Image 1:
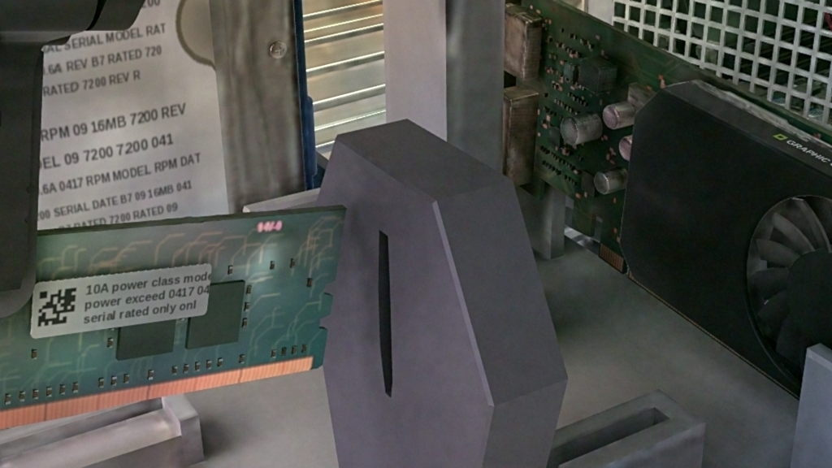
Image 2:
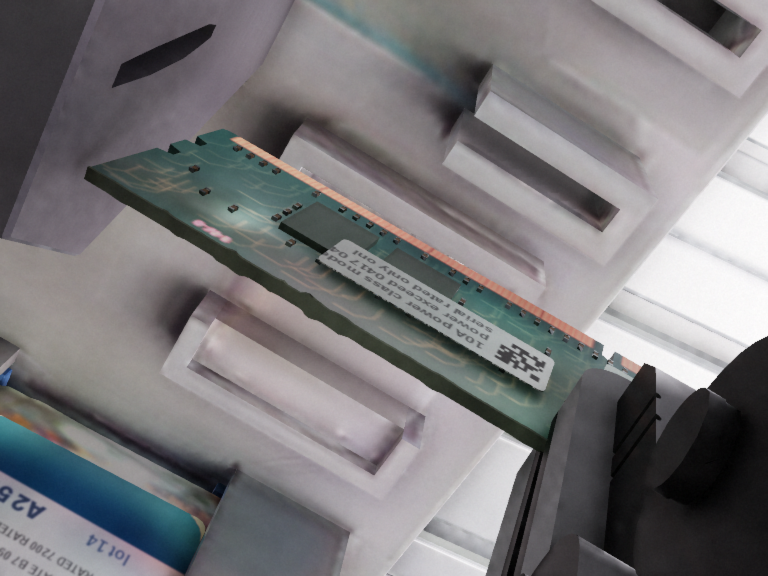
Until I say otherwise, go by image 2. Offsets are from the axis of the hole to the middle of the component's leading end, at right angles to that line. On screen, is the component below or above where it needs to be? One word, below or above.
below
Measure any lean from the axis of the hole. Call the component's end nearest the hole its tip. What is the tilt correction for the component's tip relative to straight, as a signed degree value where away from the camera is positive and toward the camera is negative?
-13.5°
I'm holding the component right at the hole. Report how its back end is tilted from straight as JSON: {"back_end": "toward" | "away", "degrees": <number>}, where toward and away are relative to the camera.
{"back_end": "toward", "degrees": 13.5}
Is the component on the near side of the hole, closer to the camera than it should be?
No
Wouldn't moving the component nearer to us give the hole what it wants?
Yes
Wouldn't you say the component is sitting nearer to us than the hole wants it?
No
